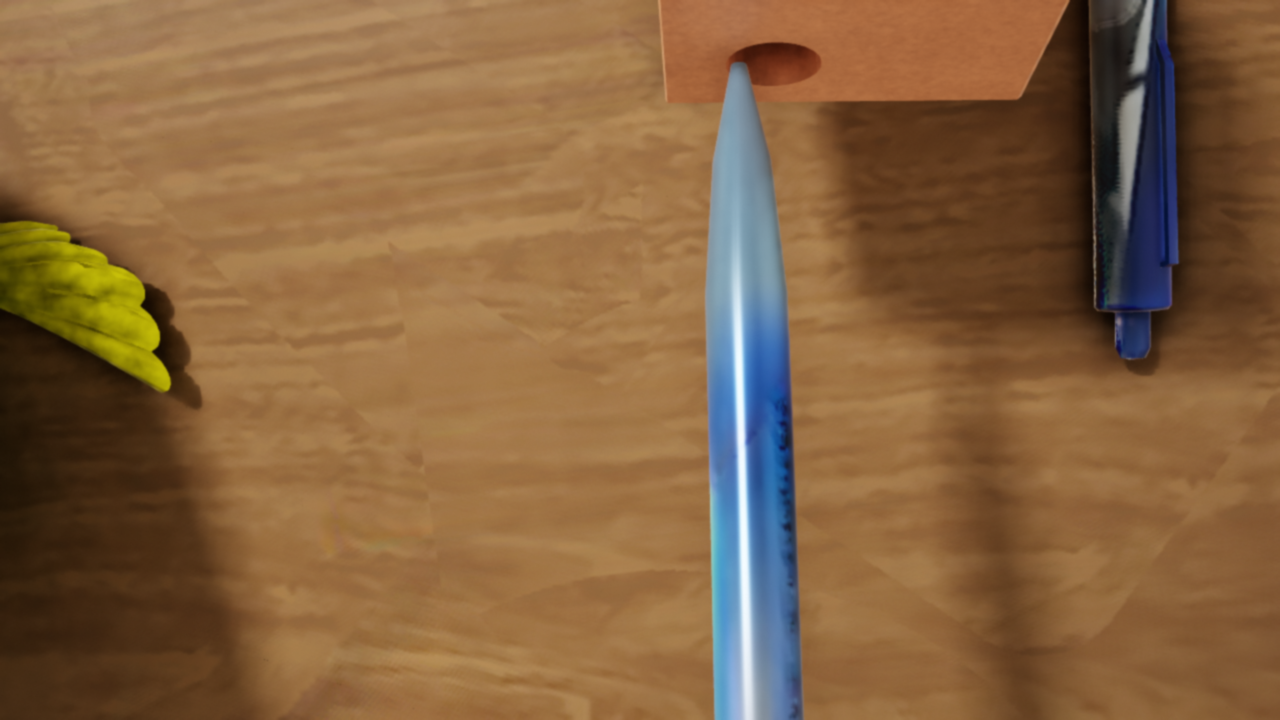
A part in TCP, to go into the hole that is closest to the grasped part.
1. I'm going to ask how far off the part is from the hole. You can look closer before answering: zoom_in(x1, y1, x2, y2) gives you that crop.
zoom_in(570, 0, 950, 380)
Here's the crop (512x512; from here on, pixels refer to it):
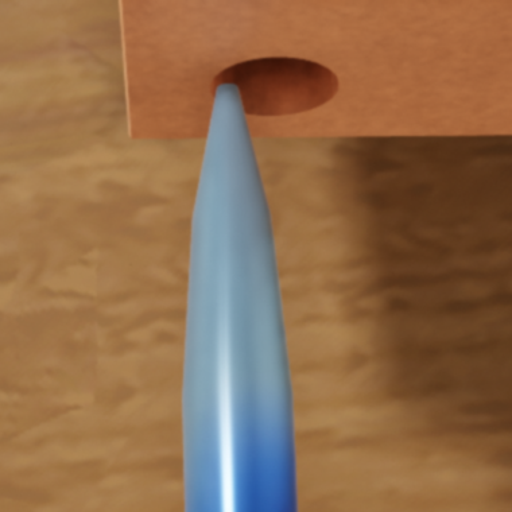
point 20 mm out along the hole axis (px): [276, 286]
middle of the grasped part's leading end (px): [227, 88]
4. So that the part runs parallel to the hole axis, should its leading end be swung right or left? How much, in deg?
right, 1.2°
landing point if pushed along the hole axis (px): [227, 64]
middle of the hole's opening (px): [274, 87]
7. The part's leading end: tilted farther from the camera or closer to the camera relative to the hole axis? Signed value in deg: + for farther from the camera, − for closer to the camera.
0.7
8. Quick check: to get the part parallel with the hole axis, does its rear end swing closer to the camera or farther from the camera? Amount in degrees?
farther, 0.7°
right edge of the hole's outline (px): [339, 85]
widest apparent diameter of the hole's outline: 130 px
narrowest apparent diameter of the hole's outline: 59 px
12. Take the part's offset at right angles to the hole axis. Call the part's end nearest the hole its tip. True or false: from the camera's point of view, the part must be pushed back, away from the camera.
True
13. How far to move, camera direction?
5 mm away from the camera.
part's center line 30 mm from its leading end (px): [236, 399]
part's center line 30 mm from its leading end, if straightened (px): [229, 400]
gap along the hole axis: 2 mm
